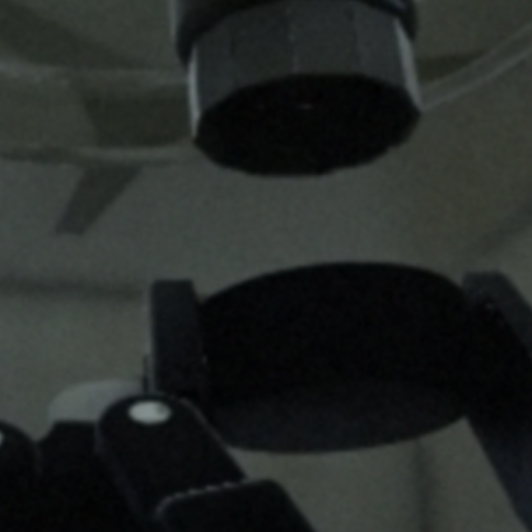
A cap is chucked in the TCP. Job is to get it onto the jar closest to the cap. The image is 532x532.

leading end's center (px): (328, 313)
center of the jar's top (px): (307, 129)
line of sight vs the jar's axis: 63°
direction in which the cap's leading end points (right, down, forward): [0.00, -0.84, 0.54]
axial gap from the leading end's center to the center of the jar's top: 30.1 mm
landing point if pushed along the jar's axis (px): (310, 137)
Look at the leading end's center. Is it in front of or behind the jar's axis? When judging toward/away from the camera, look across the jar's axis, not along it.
behind
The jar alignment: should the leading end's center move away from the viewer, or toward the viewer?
toward
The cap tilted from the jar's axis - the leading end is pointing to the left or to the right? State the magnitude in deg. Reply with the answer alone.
0°
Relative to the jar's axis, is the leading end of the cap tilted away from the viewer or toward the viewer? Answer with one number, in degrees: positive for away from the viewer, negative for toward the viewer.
3
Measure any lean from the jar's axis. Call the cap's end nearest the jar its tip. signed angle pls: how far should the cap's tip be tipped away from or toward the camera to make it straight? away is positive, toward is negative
-3°
